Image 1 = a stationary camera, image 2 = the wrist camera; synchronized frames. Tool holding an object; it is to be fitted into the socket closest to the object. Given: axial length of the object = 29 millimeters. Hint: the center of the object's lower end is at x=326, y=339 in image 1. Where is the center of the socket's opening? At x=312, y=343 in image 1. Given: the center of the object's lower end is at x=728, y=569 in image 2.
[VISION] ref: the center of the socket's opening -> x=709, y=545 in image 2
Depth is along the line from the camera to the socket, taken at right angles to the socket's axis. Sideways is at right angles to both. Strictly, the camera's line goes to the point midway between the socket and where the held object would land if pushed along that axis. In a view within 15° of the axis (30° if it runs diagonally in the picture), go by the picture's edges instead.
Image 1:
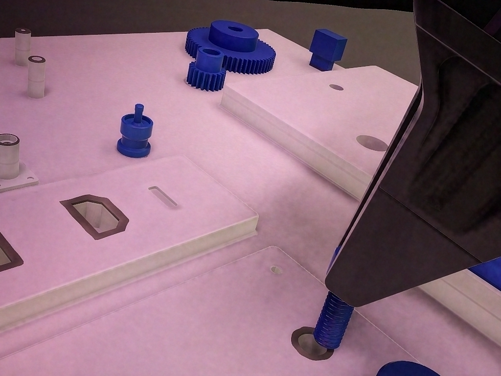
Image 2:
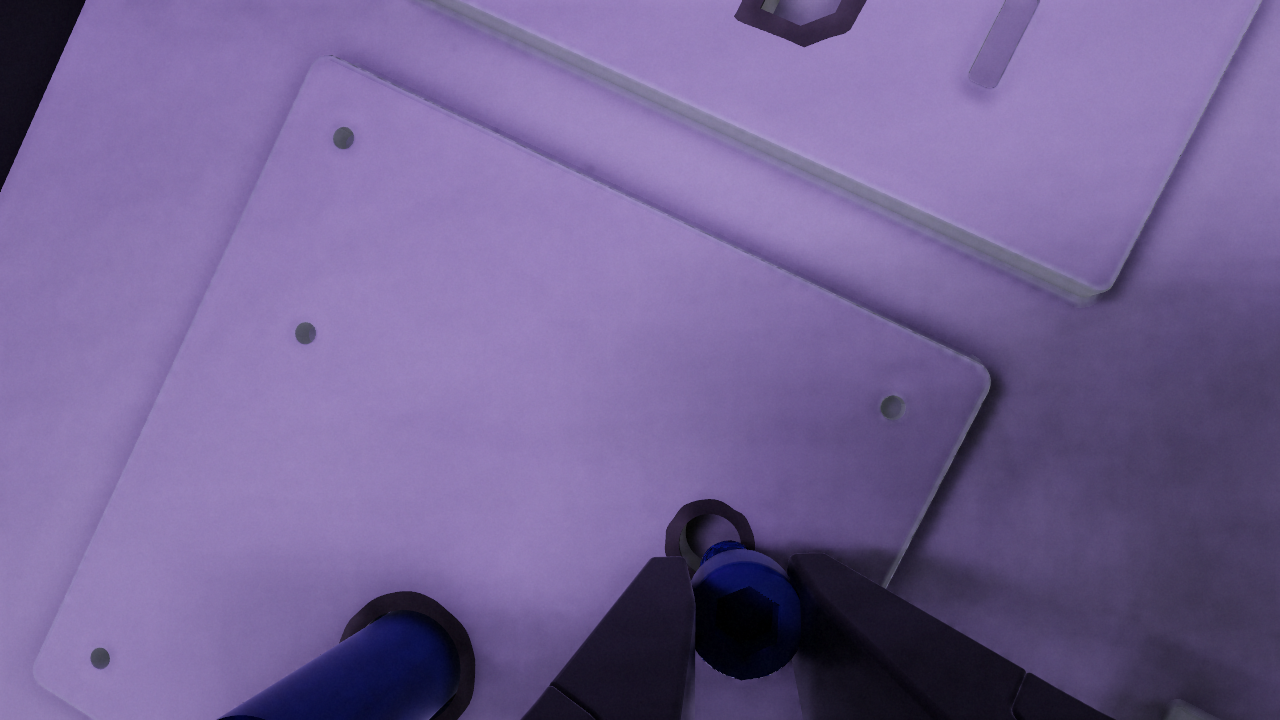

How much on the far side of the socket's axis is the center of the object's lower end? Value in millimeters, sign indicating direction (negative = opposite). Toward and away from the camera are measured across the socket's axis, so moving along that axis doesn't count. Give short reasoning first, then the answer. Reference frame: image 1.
Leading end at x=326, y=339, socket at x=312, y=343
Gap along the axis ≈ 0.8 mm
Pushed straight in, it lands at x=325, y=341
Its miss has a component of 6.8 px to the far side
Scale that way ≈ 2.38 px/mm
Offset = 6.8 / 2.38 = 2.9 mm
Final answer: +2.9
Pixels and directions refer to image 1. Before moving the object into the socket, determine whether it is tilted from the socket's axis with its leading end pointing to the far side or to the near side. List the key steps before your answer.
If it were straight, the object would be seen about 48° from end-on
It's seen about 54° from end-on
Its rear end leans 54 - 48 = 6° to the far side, so its leading end points to the near side
Final answer: near side
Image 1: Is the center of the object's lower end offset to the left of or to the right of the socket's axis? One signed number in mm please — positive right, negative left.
+3.1
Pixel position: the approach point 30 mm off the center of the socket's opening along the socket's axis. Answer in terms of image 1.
x=345, y=263
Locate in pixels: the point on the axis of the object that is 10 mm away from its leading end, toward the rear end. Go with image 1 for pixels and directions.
x=336, y=312
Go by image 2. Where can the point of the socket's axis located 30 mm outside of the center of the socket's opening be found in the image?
x=688, y=596
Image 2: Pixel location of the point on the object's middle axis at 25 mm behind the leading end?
x=740, y=613
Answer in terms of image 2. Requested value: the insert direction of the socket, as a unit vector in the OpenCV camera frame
[0.15, 0.02, 0.99]
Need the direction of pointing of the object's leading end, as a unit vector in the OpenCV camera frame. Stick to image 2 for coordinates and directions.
[0.05, 0.03, 1.00]
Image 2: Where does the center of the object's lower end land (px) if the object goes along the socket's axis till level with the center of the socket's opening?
x=729, y=568
